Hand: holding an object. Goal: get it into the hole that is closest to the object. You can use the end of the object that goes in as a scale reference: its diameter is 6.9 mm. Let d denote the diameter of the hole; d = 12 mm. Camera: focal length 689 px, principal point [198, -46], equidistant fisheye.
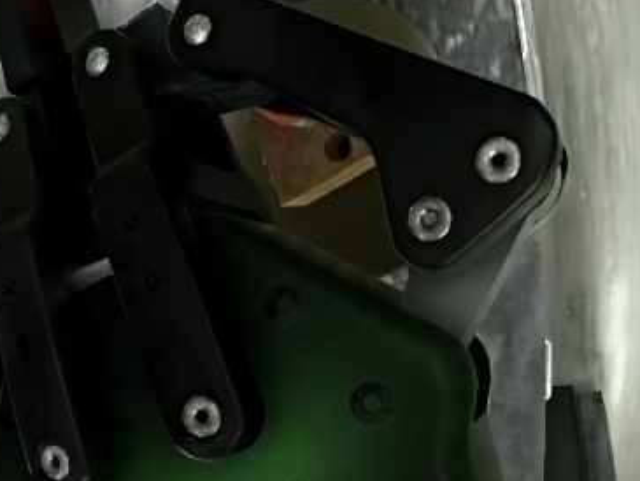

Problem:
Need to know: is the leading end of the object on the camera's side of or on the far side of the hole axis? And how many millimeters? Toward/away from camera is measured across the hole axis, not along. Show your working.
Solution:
Leading end at [315, 126], hole at [337, 146]
Gap along the axis ≈ 28.6 mm
Pushed straight in, it lands at [350, 131]
Its miss has a component of 10.6 px towards the camera
Scale that way ≈ 2.24 px/mm
Offset = 10.6 / 2.24 = 4.7 mm
=> camera's side, 4.7 mm

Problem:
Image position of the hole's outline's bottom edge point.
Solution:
[335, 161]

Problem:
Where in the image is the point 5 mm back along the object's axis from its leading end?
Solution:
[309, 122]

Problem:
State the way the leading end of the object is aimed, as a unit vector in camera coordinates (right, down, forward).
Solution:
[0.55, 0.46, 0.69]

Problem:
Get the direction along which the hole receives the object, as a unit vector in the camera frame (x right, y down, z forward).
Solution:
[0.62, 0.28, 0.73]

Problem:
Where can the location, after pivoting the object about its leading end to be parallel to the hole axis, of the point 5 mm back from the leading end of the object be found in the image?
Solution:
[308, 125]
